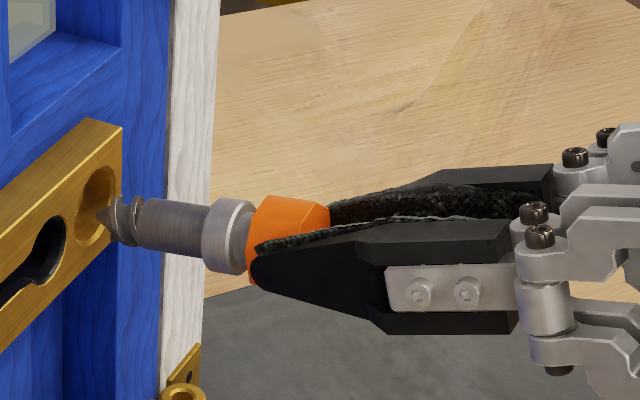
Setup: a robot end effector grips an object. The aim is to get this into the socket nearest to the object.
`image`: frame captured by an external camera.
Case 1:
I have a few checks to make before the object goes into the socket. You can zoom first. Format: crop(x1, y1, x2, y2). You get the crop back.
crop(20, 90, 290, 360)
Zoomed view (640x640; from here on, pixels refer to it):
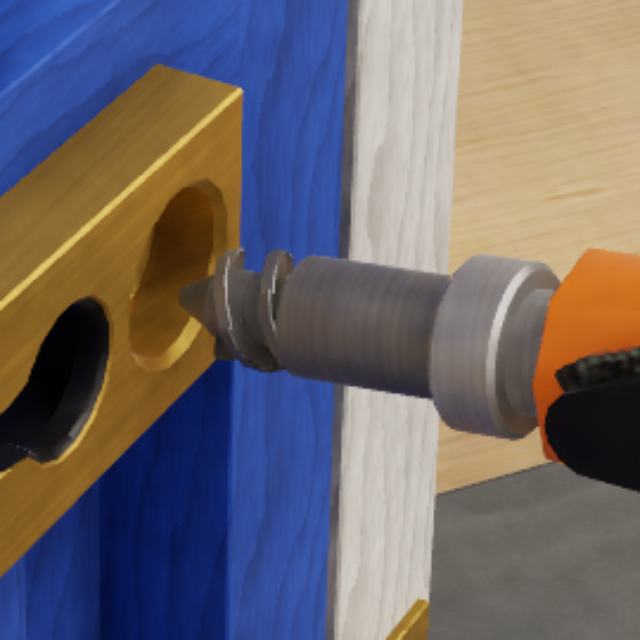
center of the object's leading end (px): (182, 296)
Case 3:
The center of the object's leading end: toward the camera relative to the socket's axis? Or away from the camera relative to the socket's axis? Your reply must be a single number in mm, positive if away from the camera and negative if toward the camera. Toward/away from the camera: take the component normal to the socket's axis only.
-0.2
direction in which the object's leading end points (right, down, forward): [-0.92, -0.13, 0.38]
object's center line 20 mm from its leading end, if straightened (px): (365, 352)
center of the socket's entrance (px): (175, 274)
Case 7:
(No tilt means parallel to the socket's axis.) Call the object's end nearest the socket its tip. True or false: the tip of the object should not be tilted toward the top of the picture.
False
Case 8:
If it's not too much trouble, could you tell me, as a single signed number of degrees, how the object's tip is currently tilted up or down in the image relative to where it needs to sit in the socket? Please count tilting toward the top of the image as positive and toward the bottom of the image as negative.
-7.0°
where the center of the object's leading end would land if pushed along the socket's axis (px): (169, 292)
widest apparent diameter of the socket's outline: 182 px
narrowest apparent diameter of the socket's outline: 74 px
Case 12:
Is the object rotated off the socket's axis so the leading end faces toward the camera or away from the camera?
away
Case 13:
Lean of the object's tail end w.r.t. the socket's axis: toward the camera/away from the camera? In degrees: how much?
6.7° toward
